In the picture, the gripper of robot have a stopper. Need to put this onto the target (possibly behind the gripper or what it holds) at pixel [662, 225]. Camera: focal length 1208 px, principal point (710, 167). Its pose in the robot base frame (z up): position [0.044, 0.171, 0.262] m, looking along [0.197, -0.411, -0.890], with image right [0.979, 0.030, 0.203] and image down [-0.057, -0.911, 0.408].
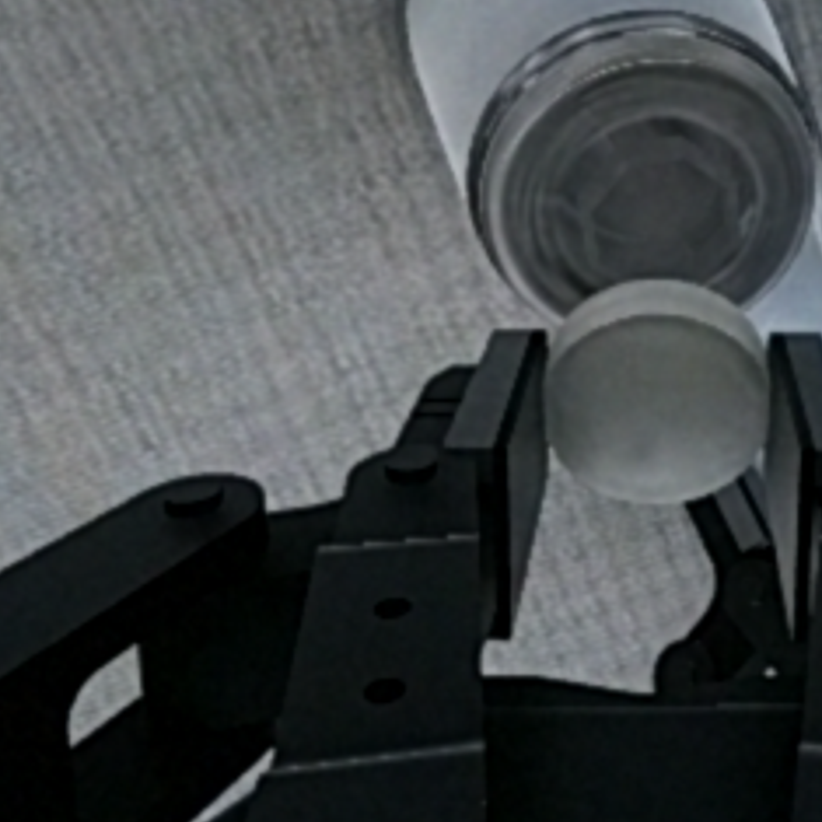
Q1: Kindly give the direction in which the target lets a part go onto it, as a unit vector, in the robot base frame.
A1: [0.00, 0.00, -1.00]

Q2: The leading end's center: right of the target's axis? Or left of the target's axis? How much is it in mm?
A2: left, 7.4 mm

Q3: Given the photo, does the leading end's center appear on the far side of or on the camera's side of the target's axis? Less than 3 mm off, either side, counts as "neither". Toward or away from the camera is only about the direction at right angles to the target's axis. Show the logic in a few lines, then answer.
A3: Leading end at (657, 376), target at (662, 225)
Gap along the axis ≈ 22.5 mm
Pushed straight on, it lands at (633, 293)
Its miss has a component of 54.7 px away from the camera
Scale that way ≈ 5.79 px/mm
Offset = 54.7 / 5.79 = 9.4 mm
So: far side

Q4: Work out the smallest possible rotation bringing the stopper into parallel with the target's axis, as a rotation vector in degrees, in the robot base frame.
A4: [0, 10, 0]

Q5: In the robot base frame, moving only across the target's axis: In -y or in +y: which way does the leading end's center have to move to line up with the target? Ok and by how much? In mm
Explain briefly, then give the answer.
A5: Move right ≈ 7.4 mm, along [0.96, 0.28, 0.00]
Move away from the camera ≈ -9.5 mm, along [0.28, -0.96, 0.00]
y: 7.4 × 0.28 + -9.5 × -0.96 = 11.2 mm
So: +y, 11.2 mm

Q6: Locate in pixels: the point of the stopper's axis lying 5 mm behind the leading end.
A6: (657, 398)

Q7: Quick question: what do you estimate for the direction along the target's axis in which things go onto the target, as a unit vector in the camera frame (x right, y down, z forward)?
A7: [-0.20, -0.41, 0.89]

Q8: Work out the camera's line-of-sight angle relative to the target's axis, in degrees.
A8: 29°

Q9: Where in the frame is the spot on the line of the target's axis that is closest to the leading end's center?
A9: (691, 302)

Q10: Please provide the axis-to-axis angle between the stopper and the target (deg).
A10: 10°
